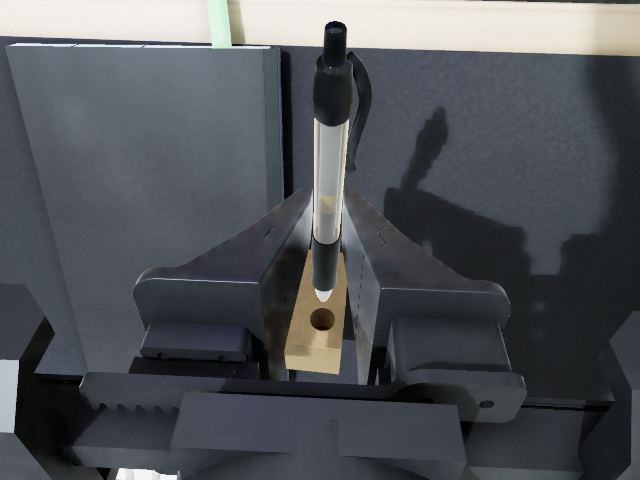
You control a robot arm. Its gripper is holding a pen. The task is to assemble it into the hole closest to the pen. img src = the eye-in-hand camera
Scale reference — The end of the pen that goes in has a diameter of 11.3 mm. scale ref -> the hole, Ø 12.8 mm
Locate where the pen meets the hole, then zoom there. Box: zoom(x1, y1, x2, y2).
zoom(260, 230, 380, 350)
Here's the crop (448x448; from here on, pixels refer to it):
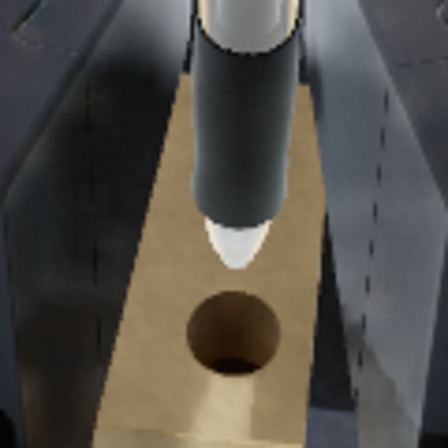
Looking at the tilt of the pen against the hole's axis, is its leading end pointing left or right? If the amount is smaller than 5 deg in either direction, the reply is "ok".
ok
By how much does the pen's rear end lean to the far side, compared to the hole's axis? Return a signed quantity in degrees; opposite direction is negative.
-3
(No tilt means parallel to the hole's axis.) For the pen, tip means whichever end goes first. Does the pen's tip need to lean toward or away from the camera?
It needs to lean toward the camera.
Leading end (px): (236, 255)
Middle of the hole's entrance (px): (233, 333)
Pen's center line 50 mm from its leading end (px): (245, 40)
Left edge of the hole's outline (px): (186, 331)
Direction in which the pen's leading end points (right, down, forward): [-0.02, 0.55, 0.84]
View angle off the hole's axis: 27 deg
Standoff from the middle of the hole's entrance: 21.2 mm
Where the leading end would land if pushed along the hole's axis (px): (233, 332)
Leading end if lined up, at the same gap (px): (235, 256)
